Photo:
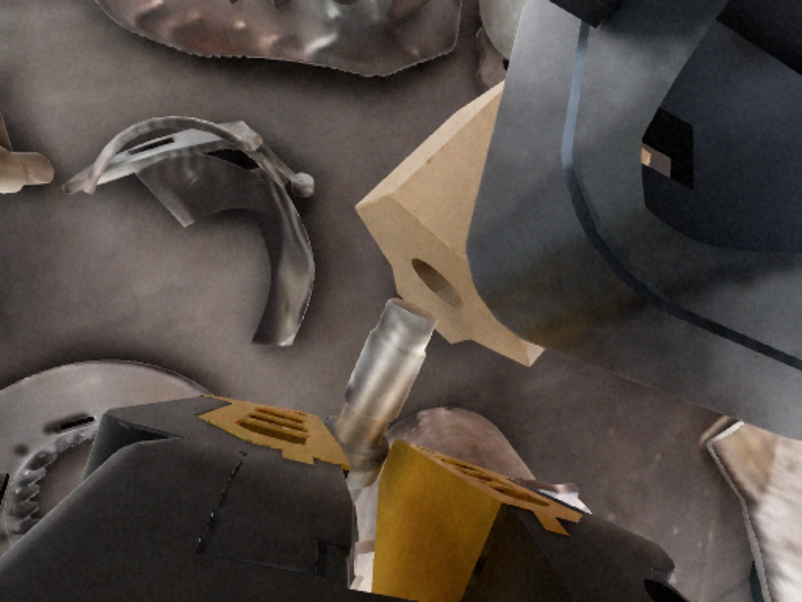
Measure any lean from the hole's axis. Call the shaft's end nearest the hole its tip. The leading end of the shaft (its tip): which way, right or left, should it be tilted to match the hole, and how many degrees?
Right, 20°
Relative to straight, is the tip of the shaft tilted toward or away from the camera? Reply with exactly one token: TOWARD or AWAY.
TOWARD
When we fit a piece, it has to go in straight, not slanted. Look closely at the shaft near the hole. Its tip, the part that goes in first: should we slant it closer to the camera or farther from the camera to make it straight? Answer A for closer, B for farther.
B
